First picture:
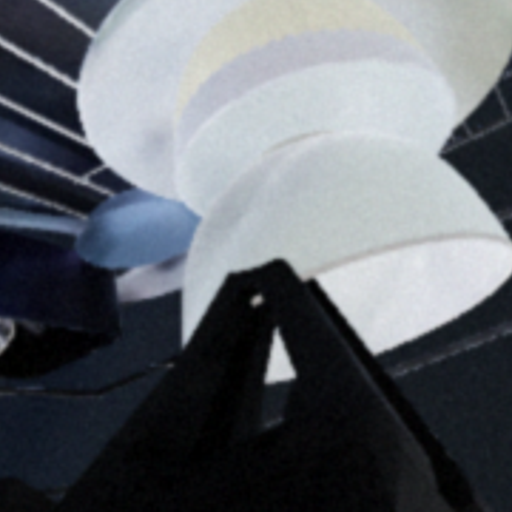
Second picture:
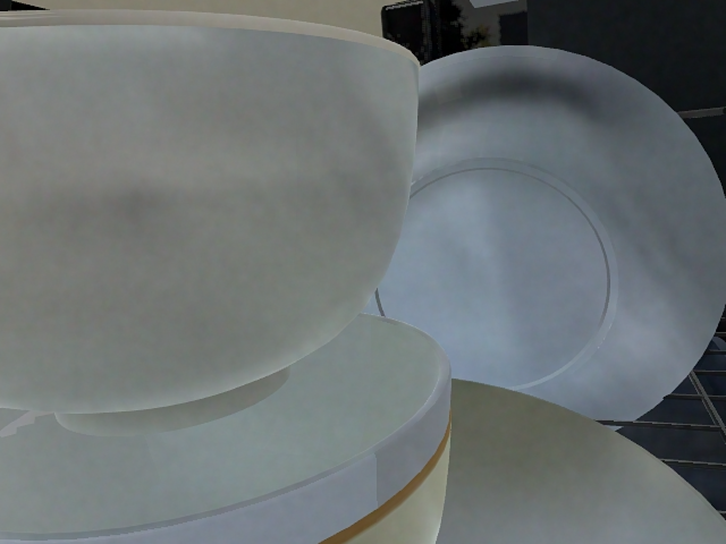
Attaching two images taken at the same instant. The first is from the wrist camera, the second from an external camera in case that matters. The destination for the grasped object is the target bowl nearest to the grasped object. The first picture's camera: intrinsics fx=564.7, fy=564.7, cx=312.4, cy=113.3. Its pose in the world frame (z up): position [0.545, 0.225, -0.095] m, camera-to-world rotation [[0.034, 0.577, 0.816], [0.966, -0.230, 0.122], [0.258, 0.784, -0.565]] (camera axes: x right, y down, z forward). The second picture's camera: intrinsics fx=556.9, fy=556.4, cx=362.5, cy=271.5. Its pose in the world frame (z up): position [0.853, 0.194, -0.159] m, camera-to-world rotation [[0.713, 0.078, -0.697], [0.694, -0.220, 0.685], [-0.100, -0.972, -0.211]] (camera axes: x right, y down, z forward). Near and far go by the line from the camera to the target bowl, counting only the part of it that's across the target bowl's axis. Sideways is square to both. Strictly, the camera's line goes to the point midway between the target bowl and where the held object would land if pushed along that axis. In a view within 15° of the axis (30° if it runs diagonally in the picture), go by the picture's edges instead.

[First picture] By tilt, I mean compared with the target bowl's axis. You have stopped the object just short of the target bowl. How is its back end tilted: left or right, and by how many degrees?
Right, 2°
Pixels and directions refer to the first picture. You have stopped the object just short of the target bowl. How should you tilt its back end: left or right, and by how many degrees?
Left, 2°
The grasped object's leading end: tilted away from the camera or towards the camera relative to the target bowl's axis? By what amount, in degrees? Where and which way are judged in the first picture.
0°
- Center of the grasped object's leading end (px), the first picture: (305, 168)
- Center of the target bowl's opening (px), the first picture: (321, 156)
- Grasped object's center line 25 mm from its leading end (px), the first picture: (324, 223)
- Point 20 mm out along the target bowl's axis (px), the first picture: (335, 200)
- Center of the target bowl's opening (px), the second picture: (205, 379)
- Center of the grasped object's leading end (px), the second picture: (180, 383)
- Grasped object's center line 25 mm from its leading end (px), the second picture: (163, 273)
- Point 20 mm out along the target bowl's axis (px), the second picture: (191, 297)
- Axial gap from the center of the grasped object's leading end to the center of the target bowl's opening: 2.2 mm
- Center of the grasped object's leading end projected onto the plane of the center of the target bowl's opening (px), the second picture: (181, 393)
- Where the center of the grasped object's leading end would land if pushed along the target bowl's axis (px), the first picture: (304, 163)
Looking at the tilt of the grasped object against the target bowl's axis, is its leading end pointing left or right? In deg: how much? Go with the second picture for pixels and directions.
1° left
